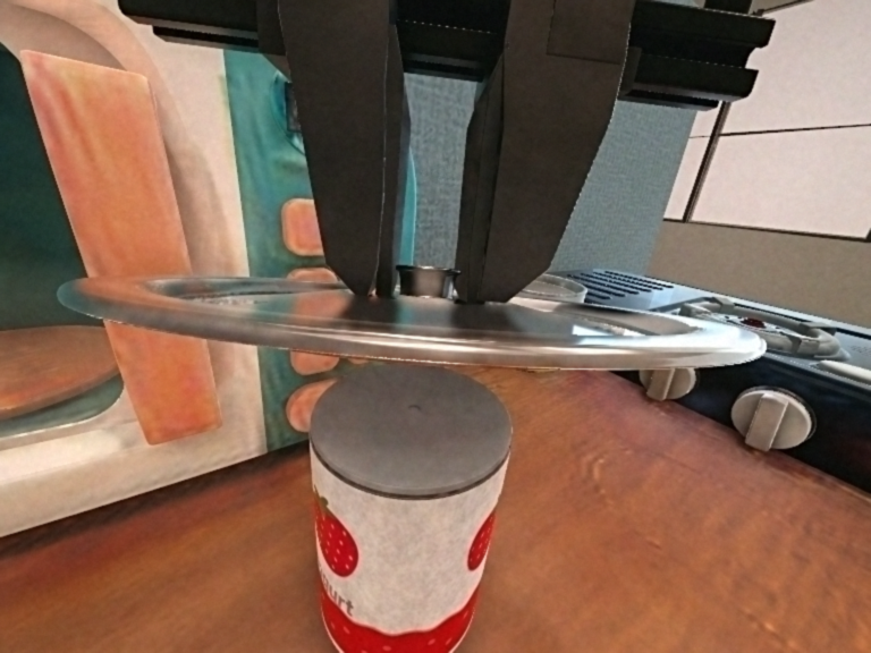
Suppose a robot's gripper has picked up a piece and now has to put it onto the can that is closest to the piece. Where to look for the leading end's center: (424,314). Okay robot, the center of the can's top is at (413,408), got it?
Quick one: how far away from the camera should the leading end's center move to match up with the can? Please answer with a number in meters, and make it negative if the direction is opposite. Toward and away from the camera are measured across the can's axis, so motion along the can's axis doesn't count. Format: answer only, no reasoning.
0.0000
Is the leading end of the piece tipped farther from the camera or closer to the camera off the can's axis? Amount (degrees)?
Closer, 13.2°
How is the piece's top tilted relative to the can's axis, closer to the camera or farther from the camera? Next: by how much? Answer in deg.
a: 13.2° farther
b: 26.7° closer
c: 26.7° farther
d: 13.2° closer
a
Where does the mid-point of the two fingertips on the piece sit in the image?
(426,286)
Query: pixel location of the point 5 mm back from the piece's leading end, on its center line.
(426,290)
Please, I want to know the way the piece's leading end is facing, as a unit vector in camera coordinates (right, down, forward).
[-0.08, 0.99, 0.14]
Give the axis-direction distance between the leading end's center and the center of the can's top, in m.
0.0226 m
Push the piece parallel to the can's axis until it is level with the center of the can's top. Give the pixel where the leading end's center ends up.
(416,408)
